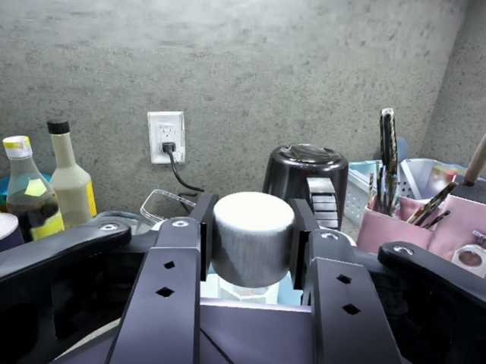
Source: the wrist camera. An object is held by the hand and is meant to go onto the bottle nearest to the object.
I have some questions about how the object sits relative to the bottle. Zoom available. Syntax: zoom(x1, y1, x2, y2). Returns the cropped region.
zoom(160, 150, 350, 340)
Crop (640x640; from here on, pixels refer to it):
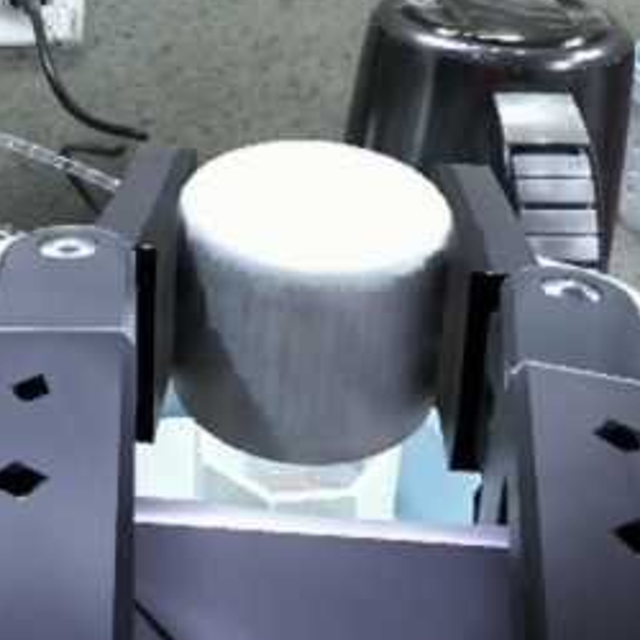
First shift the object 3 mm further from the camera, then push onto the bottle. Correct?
Yes. It's already straight, so go ahead.
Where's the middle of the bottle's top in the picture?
[296, 423]
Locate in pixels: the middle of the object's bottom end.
[303, 370]
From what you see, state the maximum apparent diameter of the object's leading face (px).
267 px
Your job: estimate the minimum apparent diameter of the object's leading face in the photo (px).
173 px
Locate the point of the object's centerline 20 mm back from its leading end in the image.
[315, 229]
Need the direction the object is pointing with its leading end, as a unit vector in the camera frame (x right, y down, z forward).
[-0.06, 0.91, 0.42]
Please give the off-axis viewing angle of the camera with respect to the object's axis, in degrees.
51°
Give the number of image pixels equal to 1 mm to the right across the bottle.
7.8
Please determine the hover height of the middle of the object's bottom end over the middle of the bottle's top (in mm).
11 mm
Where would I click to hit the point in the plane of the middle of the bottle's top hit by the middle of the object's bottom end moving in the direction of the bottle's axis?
[297, 438]
